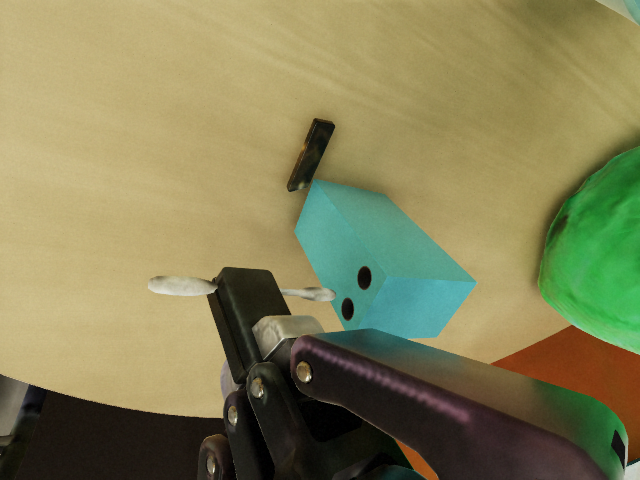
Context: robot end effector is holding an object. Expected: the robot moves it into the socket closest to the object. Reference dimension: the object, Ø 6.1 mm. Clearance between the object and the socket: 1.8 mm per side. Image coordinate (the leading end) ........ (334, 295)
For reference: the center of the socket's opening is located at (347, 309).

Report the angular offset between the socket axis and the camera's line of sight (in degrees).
56

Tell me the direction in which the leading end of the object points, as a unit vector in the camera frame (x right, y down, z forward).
[0.72, 0.16, 0.68]

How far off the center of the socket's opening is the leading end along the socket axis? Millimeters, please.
6 mm

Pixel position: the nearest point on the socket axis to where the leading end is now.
(336, 309)

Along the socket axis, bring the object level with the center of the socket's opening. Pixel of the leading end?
(345, 295)

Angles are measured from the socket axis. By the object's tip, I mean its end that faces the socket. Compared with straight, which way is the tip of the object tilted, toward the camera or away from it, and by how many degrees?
Away from the camera, 15°

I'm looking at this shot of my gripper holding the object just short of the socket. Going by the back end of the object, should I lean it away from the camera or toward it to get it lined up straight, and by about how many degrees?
Away from the camera, 15°

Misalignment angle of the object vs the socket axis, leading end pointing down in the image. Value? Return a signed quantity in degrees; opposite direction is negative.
1

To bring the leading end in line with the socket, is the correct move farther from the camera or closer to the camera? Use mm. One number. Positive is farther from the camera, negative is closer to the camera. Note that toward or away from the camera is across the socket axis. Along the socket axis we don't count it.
-2

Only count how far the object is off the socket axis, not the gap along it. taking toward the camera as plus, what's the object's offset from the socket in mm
-2 mm
